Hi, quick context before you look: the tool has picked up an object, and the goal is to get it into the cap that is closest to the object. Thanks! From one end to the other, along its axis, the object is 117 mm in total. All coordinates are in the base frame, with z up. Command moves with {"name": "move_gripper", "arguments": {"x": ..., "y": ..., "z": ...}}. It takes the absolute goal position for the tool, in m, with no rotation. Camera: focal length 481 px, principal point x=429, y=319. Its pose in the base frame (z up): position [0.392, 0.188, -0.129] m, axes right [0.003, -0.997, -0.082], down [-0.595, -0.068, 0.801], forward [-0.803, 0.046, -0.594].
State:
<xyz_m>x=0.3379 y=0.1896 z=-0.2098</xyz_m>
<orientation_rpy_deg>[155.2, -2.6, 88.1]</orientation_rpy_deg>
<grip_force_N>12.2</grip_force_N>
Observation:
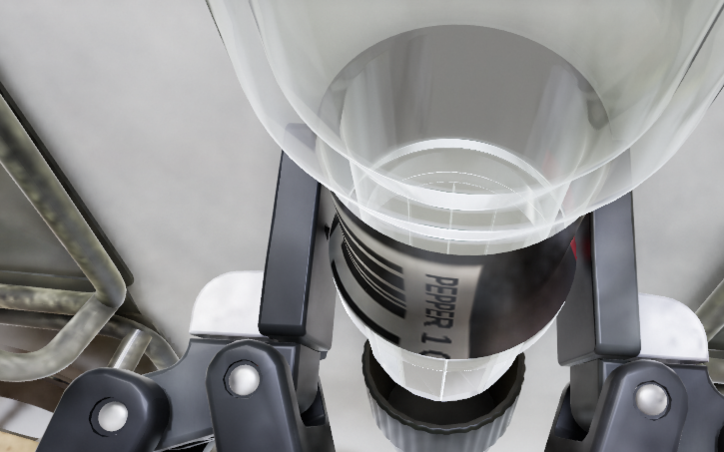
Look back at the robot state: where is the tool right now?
x=0.3379 y=0.1896 z=-0.2098

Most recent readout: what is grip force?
12.2 N

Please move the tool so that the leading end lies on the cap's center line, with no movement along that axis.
{"name": "move_gripper", "arguments": {"x": 0.3379, "y": 0.1894, "z": -0.2070}}

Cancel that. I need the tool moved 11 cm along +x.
{"name": "move_gripper", "arguments": {"x": 0.4479, "y": 0.1896, "z": -0.2098}}
